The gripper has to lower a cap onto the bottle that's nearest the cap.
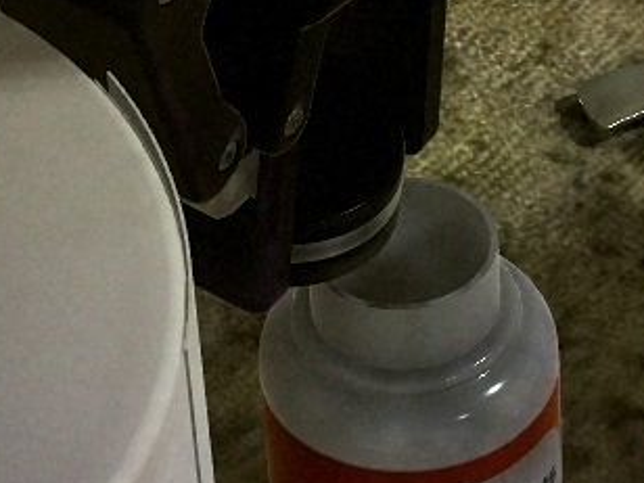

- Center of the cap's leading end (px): (276, 201)
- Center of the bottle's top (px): (401, 241)
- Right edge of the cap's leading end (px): (399, 202)
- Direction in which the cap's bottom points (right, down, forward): [-0.06, 0.72, 0.69]
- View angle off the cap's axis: 46°
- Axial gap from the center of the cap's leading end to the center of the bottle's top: 11.1 mm
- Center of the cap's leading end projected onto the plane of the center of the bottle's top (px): (281, 251)
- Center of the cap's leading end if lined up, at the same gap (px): (398, 192)
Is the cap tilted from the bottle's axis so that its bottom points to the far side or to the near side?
Far side
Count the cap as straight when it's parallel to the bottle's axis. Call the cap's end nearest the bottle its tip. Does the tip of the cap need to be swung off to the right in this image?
Yes.
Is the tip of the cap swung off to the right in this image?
No.
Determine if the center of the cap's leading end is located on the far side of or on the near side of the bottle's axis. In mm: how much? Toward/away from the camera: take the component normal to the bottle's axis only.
0.0 mm
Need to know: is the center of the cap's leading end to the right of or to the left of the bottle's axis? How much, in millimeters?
19.8 mm left
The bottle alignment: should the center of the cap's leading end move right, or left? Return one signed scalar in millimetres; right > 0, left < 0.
19.8
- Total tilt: 7°
